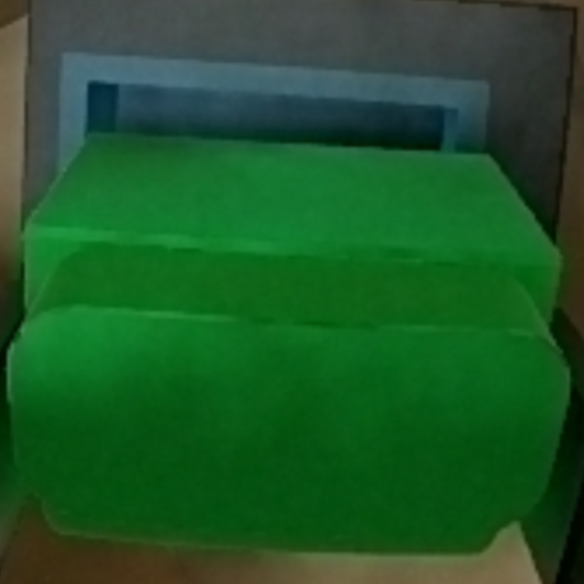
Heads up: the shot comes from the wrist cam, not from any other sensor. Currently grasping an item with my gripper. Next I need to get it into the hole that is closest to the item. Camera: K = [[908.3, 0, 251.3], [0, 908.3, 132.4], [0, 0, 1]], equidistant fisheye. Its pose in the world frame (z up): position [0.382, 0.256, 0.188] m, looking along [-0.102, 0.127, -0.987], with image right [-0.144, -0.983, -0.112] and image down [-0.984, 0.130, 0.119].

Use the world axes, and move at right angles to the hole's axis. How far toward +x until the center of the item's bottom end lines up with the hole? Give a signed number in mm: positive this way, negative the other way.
+6.0

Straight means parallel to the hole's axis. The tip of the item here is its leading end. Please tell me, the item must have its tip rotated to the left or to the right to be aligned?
To the right.

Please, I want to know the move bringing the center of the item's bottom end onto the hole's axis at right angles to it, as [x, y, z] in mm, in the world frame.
[6.0, 3.5, 0.0]

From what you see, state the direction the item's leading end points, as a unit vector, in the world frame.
[0.17, 0.06, -0.98]
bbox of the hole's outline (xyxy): [79, 81, 459, 442]
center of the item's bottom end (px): [279, 318]
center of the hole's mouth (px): [258, 269]

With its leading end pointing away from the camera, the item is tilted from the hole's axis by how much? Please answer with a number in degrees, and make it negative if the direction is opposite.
-8

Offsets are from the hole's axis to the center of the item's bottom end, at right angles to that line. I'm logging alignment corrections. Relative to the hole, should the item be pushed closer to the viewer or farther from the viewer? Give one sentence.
It should be pushed closer to the viewer.

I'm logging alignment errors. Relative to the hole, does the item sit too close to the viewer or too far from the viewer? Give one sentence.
It sits too far from the viewer.

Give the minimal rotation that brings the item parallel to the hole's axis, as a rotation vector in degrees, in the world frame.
[-3, 10, 0]
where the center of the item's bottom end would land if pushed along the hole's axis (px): [284, 301]
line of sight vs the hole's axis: 17°

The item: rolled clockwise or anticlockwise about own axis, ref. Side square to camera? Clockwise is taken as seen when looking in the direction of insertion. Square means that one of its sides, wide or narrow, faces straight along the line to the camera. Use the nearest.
clockwise
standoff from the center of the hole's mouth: 9.0 mm
